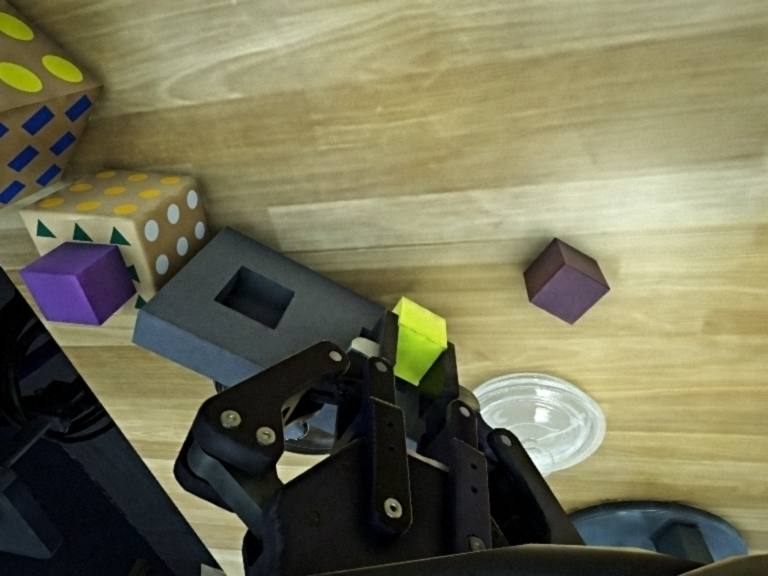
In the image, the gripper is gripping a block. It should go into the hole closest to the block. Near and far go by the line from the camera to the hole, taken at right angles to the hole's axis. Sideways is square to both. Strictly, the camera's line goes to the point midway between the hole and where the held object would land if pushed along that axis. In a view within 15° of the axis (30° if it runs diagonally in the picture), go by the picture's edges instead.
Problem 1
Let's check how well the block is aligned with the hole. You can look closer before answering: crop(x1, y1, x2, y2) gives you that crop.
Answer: crop(320, 290, 450, 420)
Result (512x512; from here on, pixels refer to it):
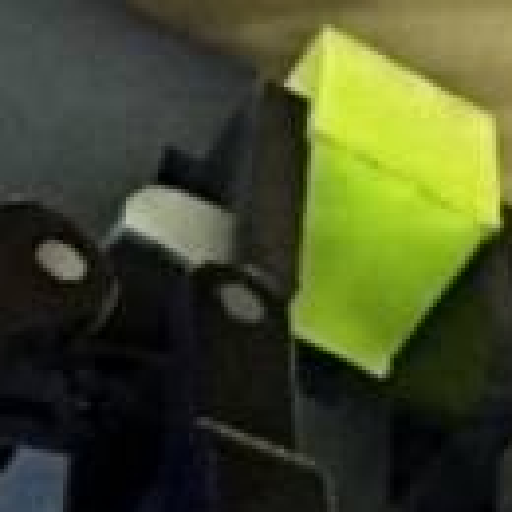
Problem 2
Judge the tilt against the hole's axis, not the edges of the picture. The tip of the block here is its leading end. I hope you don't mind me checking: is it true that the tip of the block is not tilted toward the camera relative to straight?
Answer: No
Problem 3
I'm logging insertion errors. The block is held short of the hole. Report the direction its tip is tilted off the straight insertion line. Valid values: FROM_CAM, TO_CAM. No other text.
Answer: TO_CAM
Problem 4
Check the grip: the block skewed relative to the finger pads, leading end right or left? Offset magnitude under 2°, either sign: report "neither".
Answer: neither
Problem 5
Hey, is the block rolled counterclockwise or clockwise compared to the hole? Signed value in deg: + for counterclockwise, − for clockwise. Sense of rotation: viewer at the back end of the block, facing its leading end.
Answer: 0
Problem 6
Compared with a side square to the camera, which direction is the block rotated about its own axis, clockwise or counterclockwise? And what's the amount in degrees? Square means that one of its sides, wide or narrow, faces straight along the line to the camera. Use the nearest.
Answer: counterclockwise, 17°
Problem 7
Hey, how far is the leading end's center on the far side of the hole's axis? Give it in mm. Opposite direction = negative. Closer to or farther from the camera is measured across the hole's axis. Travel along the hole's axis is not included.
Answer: 0.0
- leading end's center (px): [299, 272]
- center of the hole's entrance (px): [247, 270]
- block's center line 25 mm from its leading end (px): [404, 130]
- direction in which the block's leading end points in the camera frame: [-0.49, 0.76, 0.43]
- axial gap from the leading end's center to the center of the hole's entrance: 5.3 mm
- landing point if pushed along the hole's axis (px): [280, 296]
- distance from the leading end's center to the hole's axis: 5.5 mm
